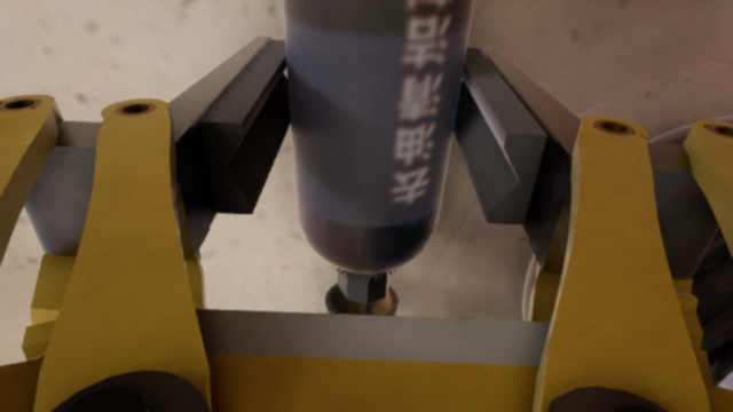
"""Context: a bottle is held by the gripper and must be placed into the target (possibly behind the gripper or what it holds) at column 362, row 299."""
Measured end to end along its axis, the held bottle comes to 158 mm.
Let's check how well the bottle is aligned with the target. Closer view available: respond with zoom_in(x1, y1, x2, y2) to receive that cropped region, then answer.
zoom_in(220, 110, 520, 410)
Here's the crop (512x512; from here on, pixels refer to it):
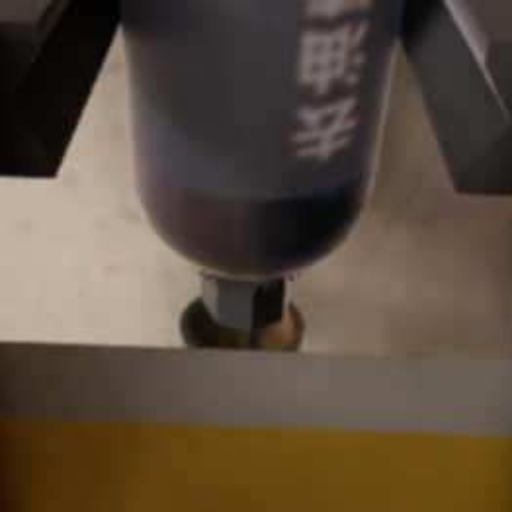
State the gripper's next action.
Swing the bottle's rear end 8° farther from the camera, pivoting on its leading end. Then slide it straight in.
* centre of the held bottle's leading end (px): (246, 298)
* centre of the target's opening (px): (242, 323)
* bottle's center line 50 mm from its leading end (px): (255, 115)
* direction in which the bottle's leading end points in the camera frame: [-0.04, 0.82, 0.58]
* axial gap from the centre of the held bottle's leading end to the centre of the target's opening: 7 mm
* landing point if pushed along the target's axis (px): (245, 322)
